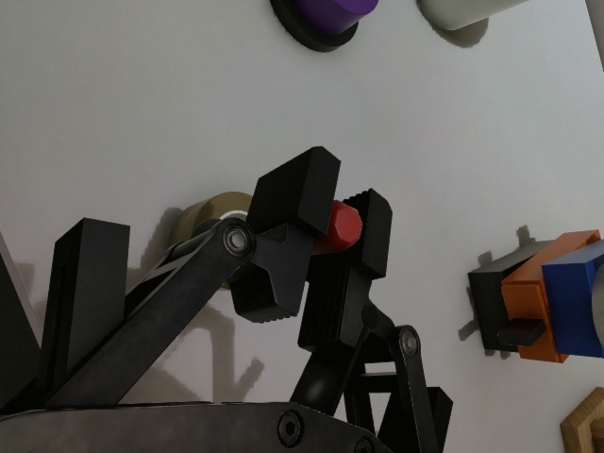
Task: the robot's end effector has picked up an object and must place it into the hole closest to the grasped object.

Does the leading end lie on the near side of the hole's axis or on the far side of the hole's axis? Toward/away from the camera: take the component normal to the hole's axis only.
Near side
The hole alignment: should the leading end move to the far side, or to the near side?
Far side
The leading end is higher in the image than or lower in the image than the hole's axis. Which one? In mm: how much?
0 mm
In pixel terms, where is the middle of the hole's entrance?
x=239, y=240
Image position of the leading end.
x=213, y=245
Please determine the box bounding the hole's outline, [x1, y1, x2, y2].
[214, 213, 263, 267]
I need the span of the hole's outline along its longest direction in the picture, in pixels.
55
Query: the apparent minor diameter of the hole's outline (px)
48
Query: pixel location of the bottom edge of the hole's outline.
x=244, y=267
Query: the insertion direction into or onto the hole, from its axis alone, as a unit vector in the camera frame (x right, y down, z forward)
[-0.60, 0.12, 0.79]
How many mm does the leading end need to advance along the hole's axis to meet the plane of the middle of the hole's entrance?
2 mm
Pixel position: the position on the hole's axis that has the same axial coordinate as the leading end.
x=242, y=239
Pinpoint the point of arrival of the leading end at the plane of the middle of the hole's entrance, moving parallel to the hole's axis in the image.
x=211, y=246
